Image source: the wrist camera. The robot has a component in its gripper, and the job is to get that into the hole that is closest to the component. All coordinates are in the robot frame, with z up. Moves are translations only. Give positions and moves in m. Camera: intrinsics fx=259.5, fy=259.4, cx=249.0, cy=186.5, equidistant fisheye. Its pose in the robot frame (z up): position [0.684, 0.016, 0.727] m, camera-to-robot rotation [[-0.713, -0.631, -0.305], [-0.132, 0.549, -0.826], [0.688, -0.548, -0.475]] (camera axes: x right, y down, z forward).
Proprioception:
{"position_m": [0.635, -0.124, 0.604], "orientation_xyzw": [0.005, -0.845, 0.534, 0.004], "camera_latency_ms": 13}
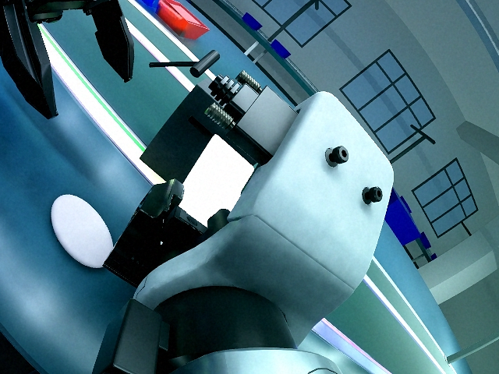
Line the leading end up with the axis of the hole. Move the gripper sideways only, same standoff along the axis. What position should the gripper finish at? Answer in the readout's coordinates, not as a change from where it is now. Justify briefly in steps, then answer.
Now at [0.635, -0.124, 0.604]
Move by [0.031, 0.000, -0.009]
x: 0.635 + 0.031 = 0.666
y: -0.124 + 0.000 = -0.124
z: 0.604 - 0.009 = 0.595
Answer: [0.666, -0.124, 0.595]
